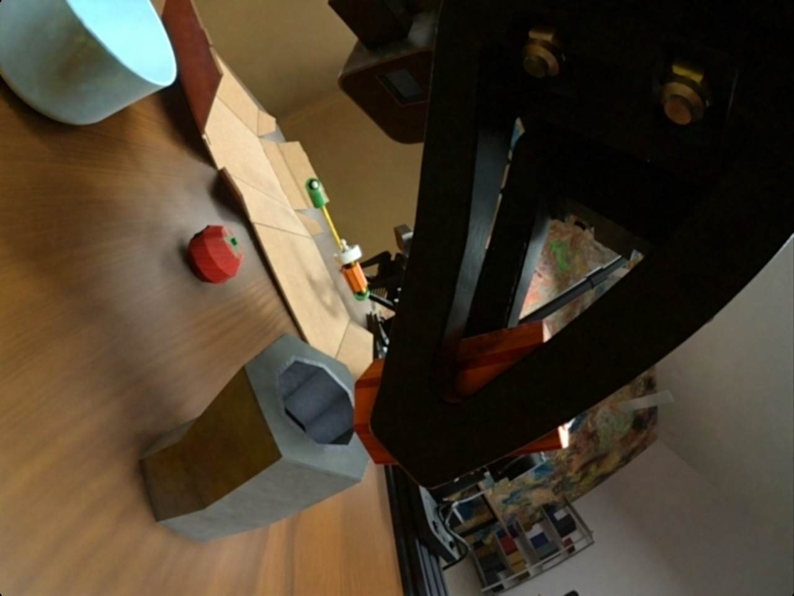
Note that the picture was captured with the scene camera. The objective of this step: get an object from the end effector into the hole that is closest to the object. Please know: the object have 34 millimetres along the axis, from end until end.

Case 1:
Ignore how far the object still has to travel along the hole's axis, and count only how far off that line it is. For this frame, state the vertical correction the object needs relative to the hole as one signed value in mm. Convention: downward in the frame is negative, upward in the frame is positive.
+10.5 mm
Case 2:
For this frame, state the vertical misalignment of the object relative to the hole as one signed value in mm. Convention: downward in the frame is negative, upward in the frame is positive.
-10.5 mm
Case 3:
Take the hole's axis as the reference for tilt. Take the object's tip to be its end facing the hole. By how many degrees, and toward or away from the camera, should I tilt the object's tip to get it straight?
8 degrees, toward the camera.
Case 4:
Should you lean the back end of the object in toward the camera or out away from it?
away
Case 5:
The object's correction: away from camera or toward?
Away from the camera.
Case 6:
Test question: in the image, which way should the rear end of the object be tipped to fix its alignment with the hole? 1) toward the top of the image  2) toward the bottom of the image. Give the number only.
1
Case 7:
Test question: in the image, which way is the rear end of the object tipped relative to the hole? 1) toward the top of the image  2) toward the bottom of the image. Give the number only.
2
